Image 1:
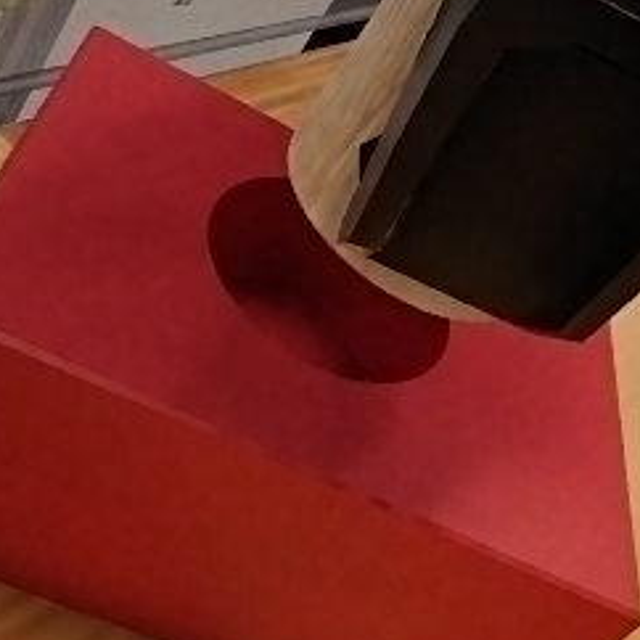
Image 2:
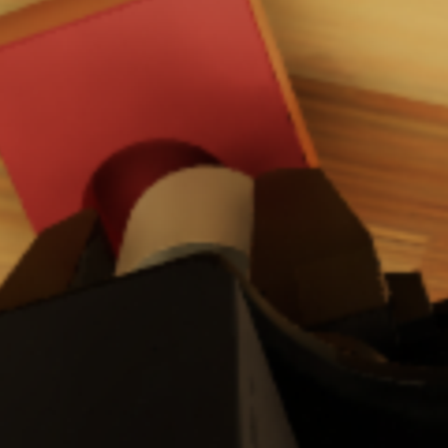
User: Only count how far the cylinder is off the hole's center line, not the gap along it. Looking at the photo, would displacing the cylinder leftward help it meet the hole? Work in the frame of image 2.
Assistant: Yes
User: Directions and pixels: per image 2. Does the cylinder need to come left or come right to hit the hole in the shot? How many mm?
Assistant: Left, 8.5 mm
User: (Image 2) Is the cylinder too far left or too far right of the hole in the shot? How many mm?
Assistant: Right, 8.5 mm
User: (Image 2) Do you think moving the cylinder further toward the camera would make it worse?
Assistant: Yes
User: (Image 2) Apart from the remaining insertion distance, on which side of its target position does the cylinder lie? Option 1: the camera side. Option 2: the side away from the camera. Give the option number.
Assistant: 1
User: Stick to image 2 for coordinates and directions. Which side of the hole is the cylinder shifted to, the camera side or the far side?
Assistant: The camera side, 4.3 mm.
